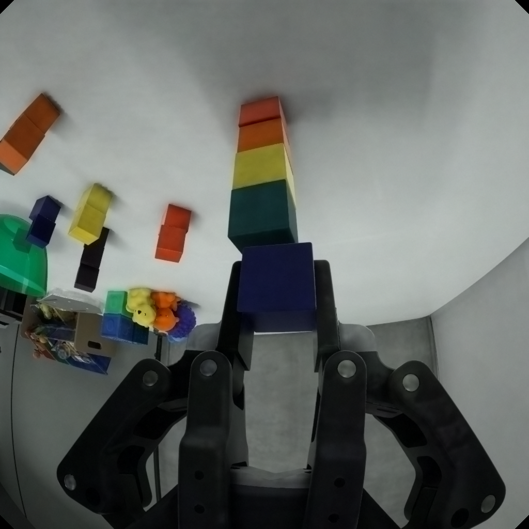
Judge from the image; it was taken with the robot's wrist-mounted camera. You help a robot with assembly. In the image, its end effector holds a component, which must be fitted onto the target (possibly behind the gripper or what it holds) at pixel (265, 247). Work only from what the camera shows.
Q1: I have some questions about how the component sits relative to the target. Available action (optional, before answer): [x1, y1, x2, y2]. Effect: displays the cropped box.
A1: [150, 170, 350, 370]
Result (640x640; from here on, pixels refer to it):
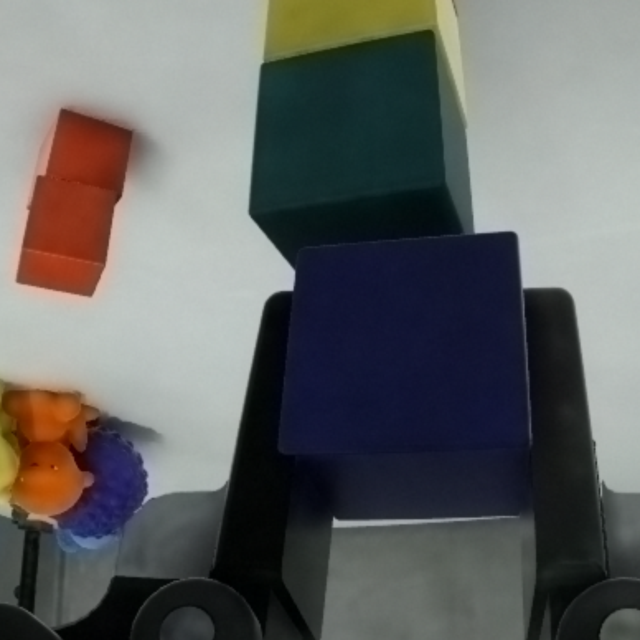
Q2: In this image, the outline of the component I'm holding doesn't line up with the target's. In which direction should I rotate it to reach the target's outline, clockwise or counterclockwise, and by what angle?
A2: Counterclockwise, 4°.
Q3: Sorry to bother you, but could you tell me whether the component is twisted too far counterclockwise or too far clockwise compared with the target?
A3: Clockwise
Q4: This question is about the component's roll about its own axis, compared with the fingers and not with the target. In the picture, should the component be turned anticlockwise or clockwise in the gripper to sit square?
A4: clockwise
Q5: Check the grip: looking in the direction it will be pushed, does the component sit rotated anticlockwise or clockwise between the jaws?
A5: It sits rotated anticlockwise between the jaws.
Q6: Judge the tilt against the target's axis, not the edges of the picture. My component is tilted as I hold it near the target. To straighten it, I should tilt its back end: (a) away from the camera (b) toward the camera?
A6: a
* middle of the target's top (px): (370, 247)
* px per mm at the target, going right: 7.5
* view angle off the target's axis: 62°
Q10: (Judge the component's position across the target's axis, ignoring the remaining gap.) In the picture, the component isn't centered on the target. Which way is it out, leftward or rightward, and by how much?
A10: Rightward, 6.4 mm
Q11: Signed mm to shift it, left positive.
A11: 6.4 mm
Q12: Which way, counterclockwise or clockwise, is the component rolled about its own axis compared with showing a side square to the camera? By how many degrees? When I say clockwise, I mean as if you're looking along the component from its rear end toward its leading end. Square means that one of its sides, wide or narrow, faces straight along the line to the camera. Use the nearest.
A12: 9° counterclockwise
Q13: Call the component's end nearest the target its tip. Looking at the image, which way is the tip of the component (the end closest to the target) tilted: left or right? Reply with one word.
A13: right
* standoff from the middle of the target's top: 0.85 cm
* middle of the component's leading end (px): (421, 294)
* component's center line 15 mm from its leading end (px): (419, 404)
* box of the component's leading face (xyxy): [296, 226, 526, 347]
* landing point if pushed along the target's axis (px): (418, 235)
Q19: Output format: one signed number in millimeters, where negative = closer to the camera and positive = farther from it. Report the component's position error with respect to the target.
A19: -2.9
